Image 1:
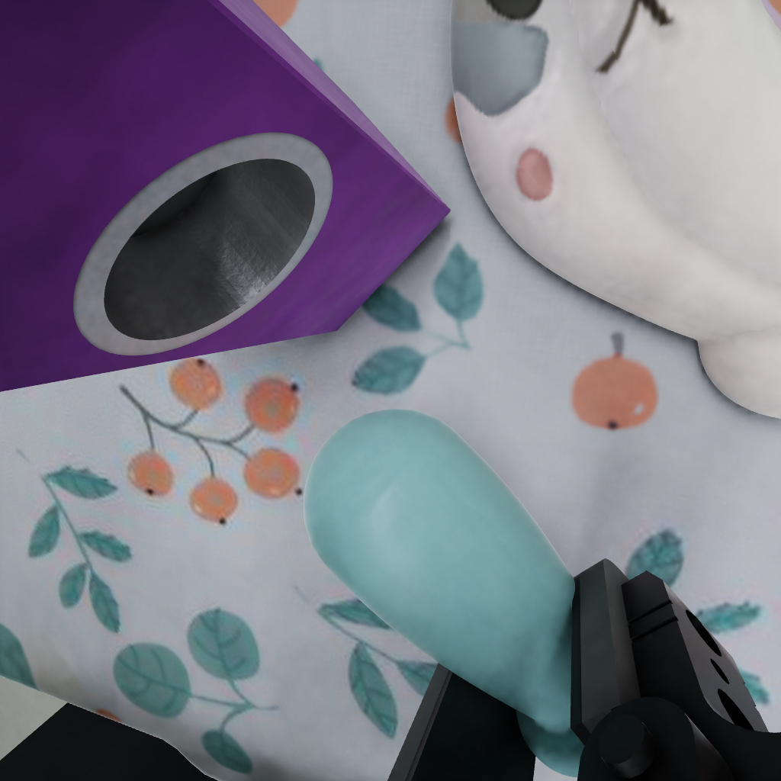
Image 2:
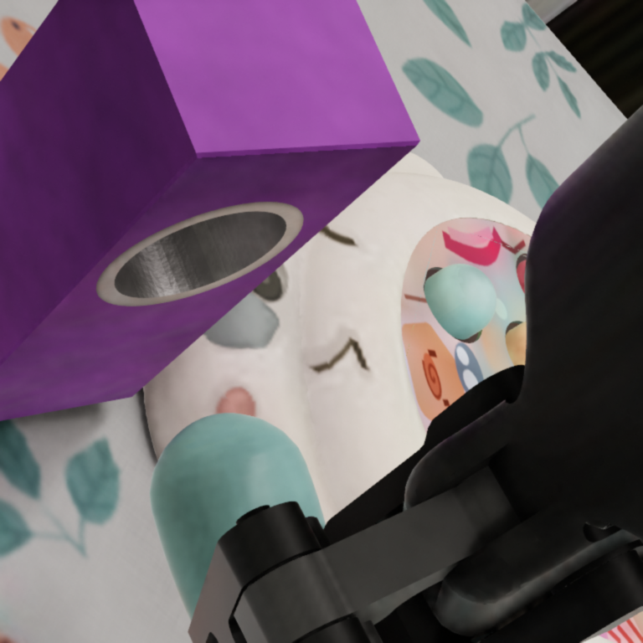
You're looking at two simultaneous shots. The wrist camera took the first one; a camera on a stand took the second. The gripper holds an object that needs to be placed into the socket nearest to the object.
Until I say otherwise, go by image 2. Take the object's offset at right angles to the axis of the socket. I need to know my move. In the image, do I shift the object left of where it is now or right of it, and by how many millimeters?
Right of it, 11.2 mm

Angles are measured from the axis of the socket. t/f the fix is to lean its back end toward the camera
true

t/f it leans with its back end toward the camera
false

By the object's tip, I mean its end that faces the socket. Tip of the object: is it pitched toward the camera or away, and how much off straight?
Toward, 6°

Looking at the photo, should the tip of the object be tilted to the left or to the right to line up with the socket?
To the left.

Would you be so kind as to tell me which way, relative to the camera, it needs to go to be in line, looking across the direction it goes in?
Away from the camera

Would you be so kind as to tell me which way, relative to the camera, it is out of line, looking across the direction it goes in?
Toward the camera
